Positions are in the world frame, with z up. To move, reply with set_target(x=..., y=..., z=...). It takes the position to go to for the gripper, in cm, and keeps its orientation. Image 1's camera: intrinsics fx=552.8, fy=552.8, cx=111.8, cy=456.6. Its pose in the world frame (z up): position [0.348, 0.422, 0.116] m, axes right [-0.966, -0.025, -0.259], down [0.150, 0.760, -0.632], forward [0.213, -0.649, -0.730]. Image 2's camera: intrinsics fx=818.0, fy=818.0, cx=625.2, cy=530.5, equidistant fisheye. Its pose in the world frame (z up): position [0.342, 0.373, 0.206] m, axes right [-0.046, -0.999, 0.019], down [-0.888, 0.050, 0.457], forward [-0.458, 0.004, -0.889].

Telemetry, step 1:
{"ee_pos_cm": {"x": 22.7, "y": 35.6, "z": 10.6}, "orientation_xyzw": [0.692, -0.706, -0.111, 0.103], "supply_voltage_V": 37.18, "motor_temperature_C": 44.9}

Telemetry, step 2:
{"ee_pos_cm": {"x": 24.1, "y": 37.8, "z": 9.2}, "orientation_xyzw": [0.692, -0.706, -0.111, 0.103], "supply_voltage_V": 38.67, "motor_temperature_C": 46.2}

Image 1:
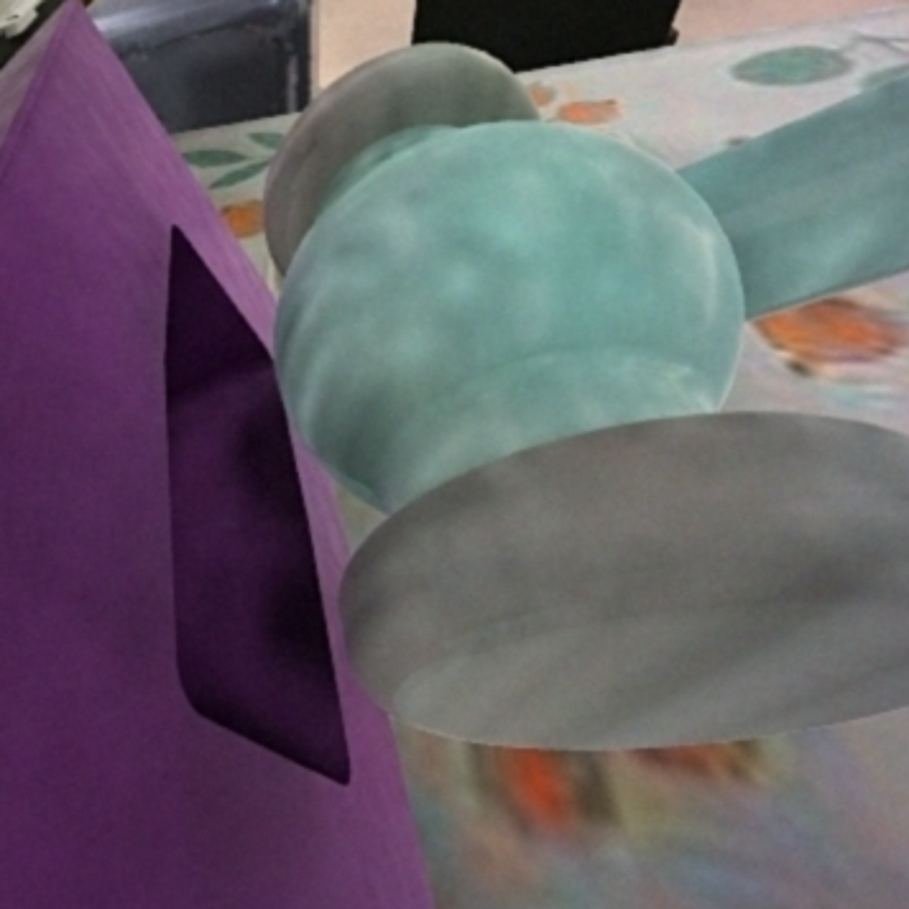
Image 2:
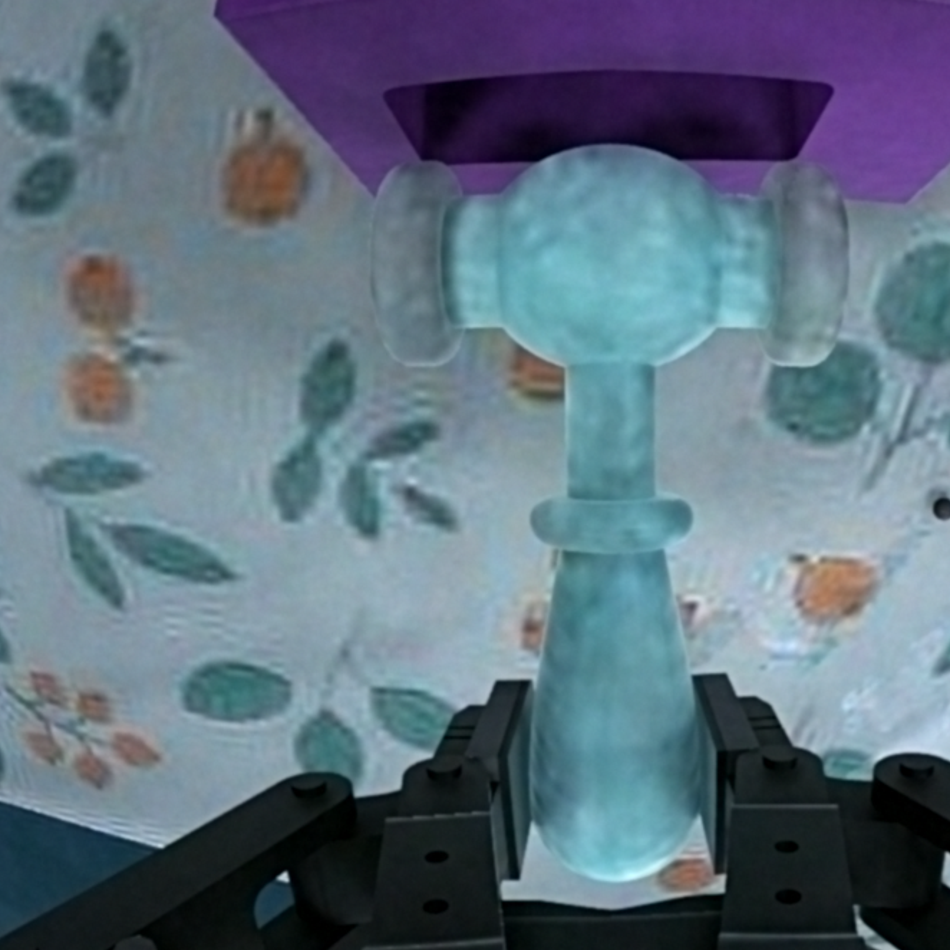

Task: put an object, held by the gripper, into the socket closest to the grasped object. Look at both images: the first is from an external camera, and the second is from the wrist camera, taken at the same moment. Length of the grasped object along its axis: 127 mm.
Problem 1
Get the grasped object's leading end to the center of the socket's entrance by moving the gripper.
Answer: set_target(x=24.6, y=37.8, z=8.3)

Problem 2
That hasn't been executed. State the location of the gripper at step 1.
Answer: {"x": 22.7, "y": 35.6, "z": 10.6}

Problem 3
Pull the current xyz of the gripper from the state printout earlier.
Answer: {"x": 24.1, "y": 37.8, "z": 9.2}
